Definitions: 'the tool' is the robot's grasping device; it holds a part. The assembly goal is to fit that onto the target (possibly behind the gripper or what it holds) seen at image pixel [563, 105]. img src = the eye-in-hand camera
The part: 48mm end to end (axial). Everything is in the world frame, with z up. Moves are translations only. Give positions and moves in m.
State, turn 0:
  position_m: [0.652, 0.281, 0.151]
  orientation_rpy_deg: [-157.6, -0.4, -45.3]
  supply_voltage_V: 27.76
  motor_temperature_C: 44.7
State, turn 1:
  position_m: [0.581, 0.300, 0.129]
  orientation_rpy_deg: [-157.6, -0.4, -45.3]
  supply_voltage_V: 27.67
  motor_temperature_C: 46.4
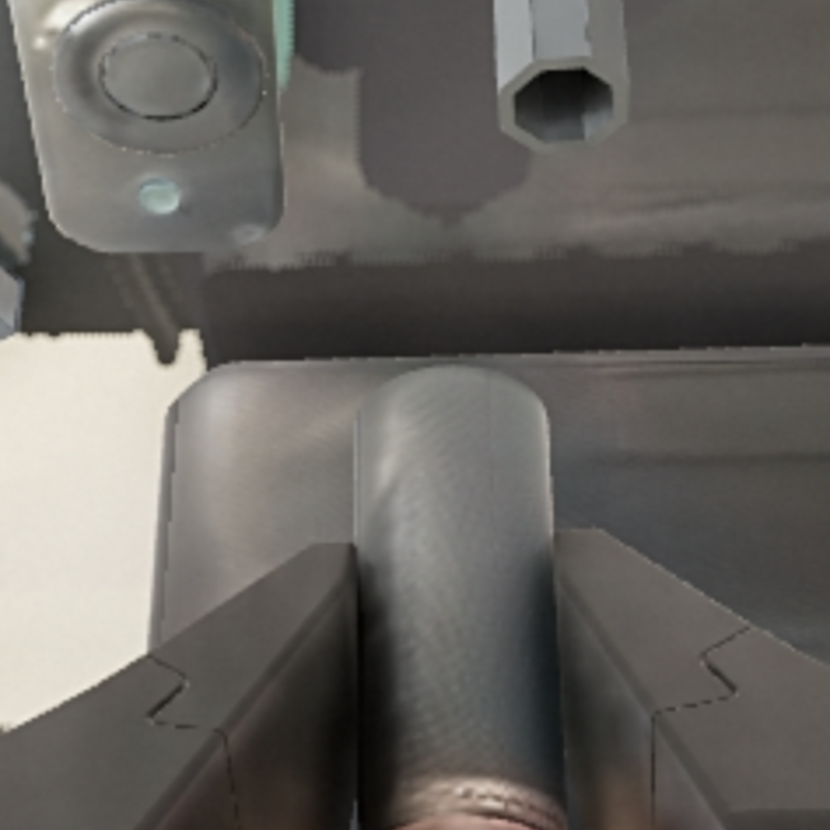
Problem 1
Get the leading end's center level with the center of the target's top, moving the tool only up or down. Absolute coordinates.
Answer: [0.581, 0.300, 0.097]

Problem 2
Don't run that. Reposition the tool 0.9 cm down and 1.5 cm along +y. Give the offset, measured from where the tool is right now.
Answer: [0.000, 0.015, -0.009]

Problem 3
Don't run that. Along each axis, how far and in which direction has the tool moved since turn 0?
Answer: [-0.071, 0.019, -0.022]
